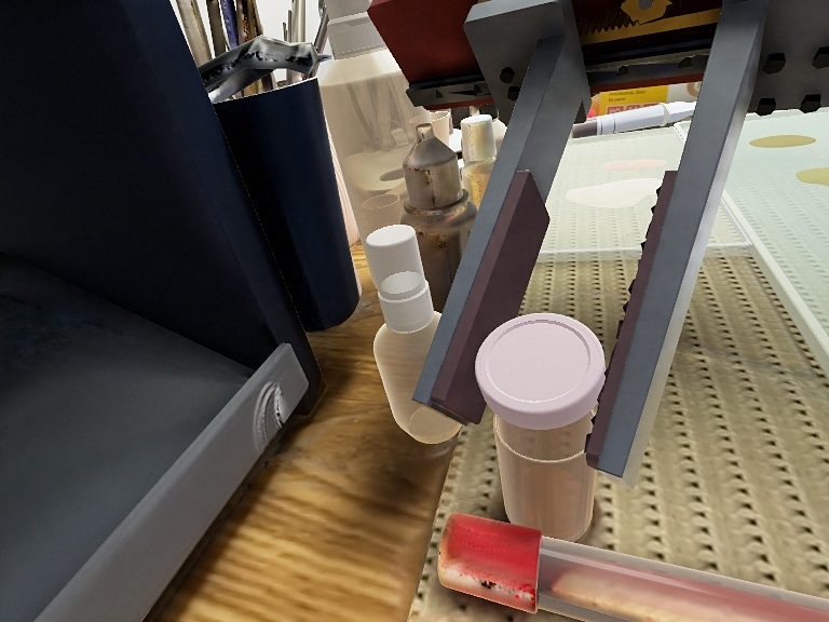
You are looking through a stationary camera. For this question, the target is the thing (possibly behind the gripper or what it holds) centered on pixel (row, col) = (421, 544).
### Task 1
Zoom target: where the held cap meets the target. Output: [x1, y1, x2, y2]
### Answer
[430, 280, 640, 490]
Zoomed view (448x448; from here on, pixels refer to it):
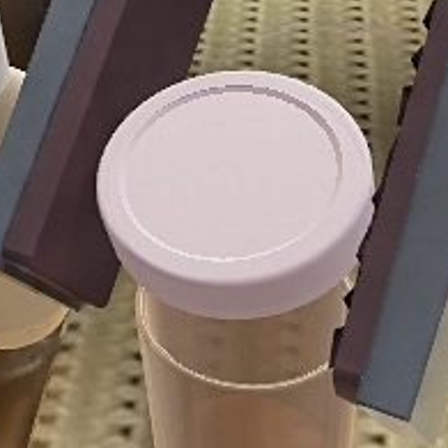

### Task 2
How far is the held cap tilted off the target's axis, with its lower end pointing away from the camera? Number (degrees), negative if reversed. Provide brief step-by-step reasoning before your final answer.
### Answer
Lower end at (235, 203)
10 mm back along its center line: (219, 136)
If it were straight, that would be at (231, 117)
The difference has a component of 16.0 px towards the camera
At about 7.33 px/mm, that's 16.0 / 7.33 = 2.2 mm
Its back end leans asin(2.2 / 10) = 13° that way, so its lower end points away from the camera
So: 13

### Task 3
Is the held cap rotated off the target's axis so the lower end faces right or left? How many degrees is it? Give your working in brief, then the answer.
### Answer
Lower end at (235, 203)
10 mm back along its center line: (219, 136)
If it were straight, that would be at (231, 117)
The difference has a component of 12.8 px left
At about 12.21 px/mm, that's 12.8 / 12.21 = 1.0 mm
Its back end leans asin(1.0 / 10) = 6° that way, so its lower end points right
So: 6° right

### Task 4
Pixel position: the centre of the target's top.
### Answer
(244, 301)

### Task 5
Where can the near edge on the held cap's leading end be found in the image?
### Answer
(244, 322)

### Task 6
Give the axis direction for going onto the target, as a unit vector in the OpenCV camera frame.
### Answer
[0.19, 0.82, 0.54]

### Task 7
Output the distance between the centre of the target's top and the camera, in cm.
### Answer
9.9 cm

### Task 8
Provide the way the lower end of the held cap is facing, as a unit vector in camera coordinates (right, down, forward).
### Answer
[0.33, 0.67, 0.67]

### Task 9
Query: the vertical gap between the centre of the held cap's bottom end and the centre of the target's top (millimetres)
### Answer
13.0

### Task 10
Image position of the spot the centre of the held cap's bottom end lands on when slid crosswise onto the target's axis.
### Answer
(239, 203)

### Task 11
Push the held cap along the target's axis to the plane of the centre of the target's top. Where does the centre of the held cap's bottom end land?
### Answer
(240, 301)
